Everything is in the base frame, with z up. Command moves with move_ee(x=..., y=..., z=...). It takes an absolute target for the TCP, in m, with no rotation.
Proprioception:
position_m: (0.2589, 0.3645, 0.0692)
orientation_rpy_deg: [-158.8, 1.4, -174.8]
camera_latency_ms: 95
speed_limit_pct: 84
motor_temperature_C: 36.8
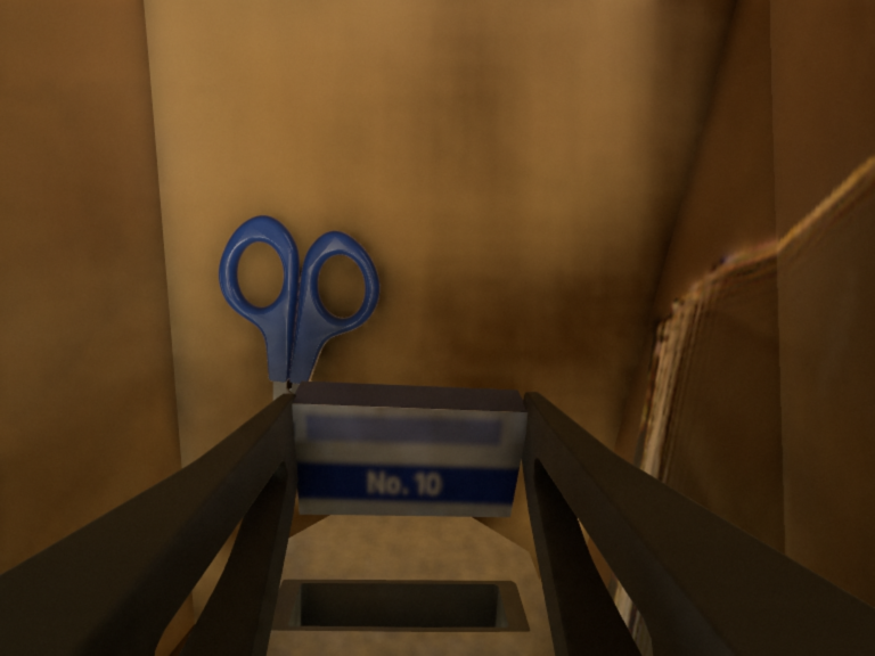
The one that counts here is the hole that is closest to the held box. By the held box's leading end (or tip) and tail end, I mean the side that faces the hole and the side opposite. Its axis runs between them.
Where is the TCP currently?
(0.2589, 0.3645, 0.0692)
